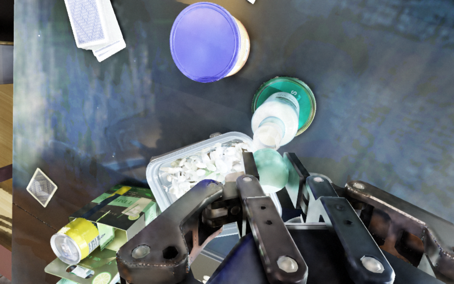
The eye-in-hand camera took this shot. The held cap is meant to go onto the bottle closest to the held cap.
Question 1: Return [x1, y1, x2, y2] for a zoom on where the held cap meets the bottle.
[230, 80, 330, 180]
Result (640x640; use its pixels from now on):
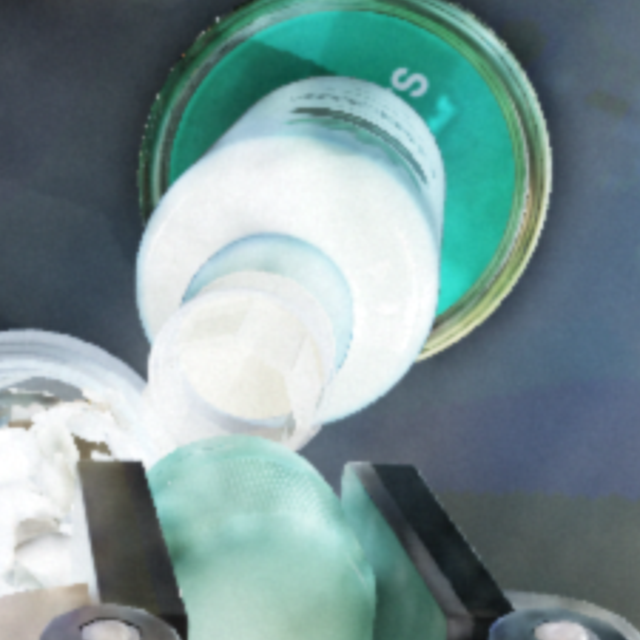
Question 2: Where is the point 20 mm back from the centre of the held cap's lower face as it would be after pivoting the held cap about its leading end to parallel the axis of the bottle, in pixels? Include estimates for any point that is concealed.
[198, 607]
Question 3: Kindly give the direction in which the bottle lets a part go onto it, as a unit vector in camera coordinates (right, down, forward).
[0.29, -0.30, 0.91]
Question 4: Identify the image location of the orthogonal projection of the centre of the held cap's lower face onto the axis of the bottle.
[203, 454]
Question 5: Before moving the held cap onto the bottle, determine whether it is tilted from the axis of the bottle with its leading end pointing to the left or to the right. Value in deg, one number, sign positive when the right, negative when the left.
-18
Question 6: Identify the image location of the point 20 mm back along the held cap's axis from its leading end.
[258, 619]
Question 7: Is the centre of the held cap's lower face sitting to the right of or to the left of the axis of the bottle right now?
right
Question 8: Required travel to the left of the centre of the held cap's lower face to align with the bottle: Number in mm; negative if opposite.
+5.8
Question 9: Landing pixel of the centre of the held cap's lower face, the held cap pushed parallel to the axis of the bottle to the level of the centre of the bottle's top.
[243, 487]
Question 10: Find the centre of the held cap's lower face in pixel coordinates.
[226, 532]
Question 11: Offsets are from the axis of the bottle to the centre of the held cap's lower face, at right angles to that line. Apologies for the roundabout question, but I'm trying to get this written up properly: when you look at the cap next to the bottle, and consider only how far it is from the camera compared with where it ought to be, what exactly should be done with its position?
Move it closer to the camera
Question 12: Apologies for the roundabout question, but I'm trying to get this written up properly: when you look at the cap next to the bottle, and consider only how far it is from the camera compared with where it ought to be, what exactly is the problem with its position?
It's too far from the camera
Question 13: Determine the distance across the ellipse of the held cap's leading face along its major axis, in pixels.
219 px
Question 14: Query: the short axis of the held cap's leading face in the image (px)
191 px
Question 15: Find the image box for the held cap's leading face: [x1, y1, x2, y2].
[118, 433, 334, 627]
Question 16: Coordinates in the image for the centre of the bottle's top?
[222, 413]
